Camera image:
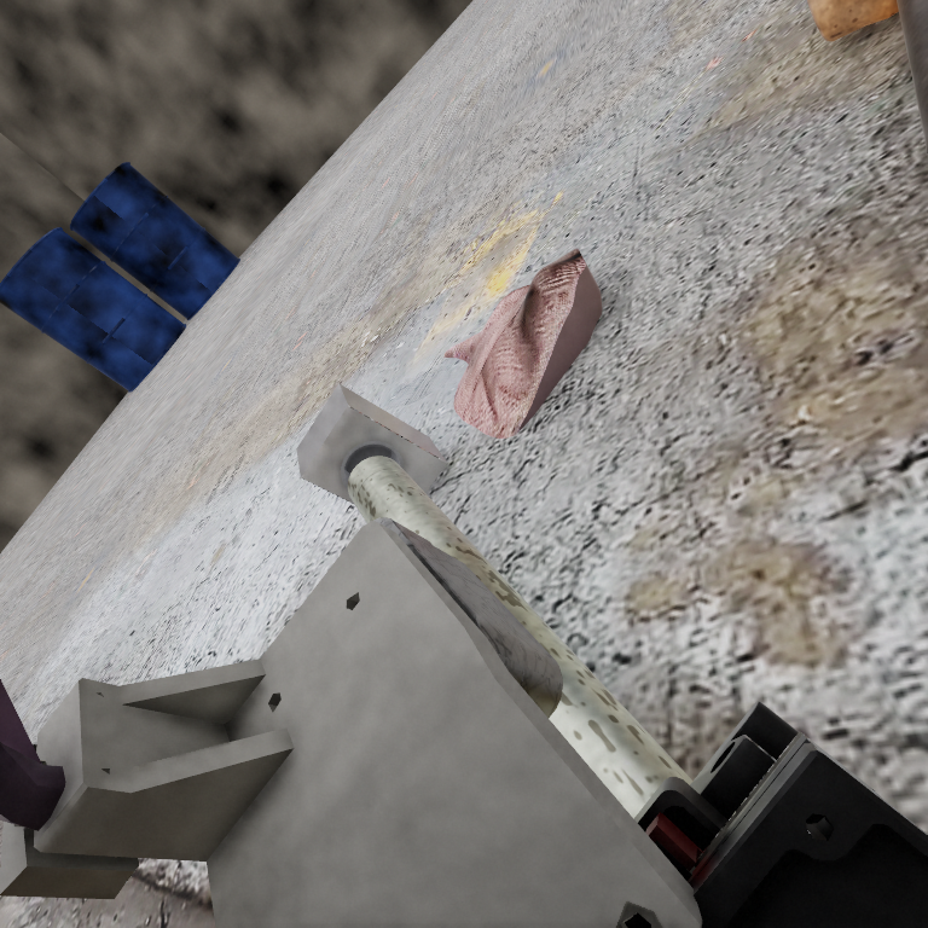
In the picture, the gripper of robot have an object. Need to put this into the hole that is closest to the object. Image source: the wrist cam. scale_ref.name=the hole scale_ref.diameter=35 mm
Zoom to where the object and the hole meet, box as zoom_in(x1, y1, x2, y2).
zoom_in(250, 390, 430, 570)
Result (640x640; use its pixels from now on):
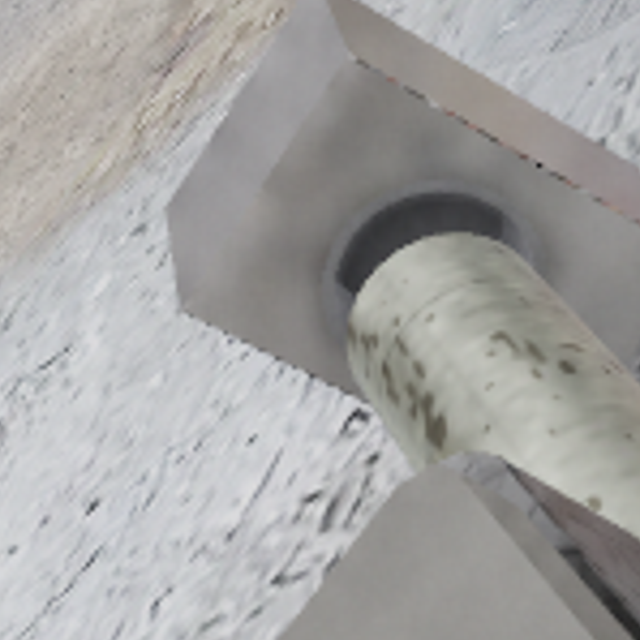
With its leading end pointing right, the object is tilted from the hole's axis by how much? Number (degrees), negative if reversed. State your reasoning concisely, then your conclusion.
Leading end at [448, 330]
50 mm back along its center line: [545, 455]
If it were straight, that would be at [506, 471]
The difference has a component of 42.5 px right
At about 7.0 px/mm, that's 42.5 / 7.0 = 6.1 mm
Its rear end leans asin(6.1 / 50) = 7° that way, so its leading end points left
Answer: -7
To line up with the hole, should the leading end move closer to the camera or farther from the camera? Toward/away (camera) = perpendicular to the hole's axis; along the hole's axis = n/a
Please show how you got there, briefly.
Leading end at [448, 330], hole at [436, 285]
Gap along the axis ≈ 25.4 mm
Pushed straight in, it lands at [424, 271]
Its miss has a component of 17.5 px closer to the camera
Scale that way ≈ 5.24 px/mm
Offset = 17.5 / 5.24 = 3.3 mm
Answer: farther
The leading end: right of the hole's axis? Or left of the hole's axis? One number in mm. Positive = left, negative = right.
0.9
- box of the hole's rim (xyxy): [335, 191, 534, 376]
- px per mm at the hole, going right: 5.8
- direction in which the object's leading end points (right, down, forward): [-0.40, -0.33, 0.85]
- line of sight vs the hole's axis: 25°
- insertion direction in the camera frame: [-0.29, -0.38, 0.88]
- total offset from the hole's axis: 3.5 mm
